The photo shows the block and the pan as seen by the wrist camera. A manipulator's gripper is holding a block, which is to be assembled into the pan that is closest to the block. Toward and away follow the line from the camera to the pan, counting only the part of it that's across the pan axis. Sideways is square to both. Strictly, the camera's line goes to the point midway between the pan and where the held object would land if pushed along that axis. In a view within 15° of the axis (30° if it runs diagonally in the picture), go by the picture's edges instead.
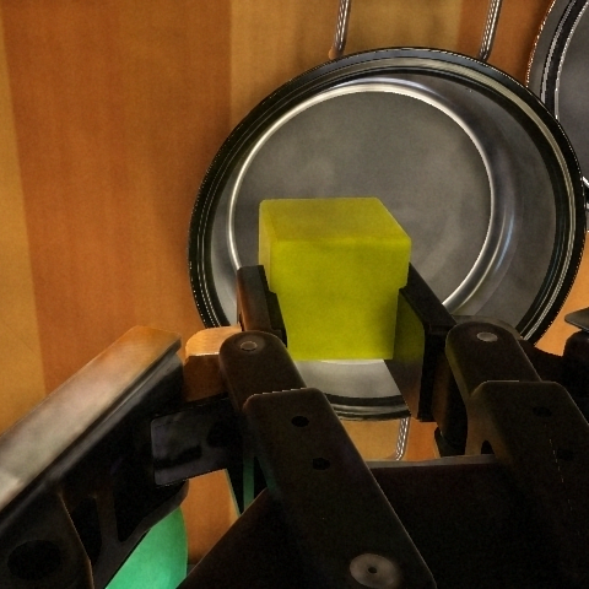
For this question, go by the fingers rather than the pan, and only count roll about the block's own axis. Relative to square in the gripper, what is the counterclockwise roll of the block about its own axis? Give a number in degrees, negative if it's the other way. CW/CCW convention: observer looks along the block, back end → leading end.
-1

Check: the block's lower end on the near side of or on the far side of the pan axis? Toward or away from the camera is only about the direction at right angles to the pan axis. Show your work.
Leading end at [316, 252], pan at [384, 255]
Gap along the axis ≈ 2.3 mm
Pushed straight in, it lands at [314, 249]
Its miss has a component of 38.1 px to the near side
Scale that way ≈ 3.62 px/mm
Offset = 38.1 / 3.62 = 10.5 mm
Answer: Near side

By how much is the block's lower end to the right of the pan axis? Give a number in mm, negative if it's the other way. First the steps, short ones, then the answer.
Leading end at [316, 252], pan at [384, 255]
Gap along the axis ≈ 2.3 mm
Pushed straight in, it lands at [314, 249]
Its miss has a component of 58.5 px left
Scale that way ≈ 4.02 px/mm
Offset = 58.5 / 4.02 = 14.6 mm
Answer: -14.6

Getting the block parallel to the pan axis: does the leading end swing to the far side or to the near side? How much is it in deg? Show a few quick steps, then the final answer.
Leading end at [316, 252]
20 mm back along its center line: [330, 285]
If it were straight, that would be at [329, 283]
The difference has a component of 2.5 px to the far side
At about 4.05 px/mm, that's 2.5 / 4.05 = 0.6 mm
Its back end leans asin(0.6 / 20) = 2° that way, so its leading end points to the near side
Answer: 2° to the far side

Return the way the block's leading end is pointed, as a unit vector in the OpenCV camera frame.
[-0.01, -0.42, 0.91]

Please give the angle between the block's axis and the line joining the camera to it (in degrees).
24
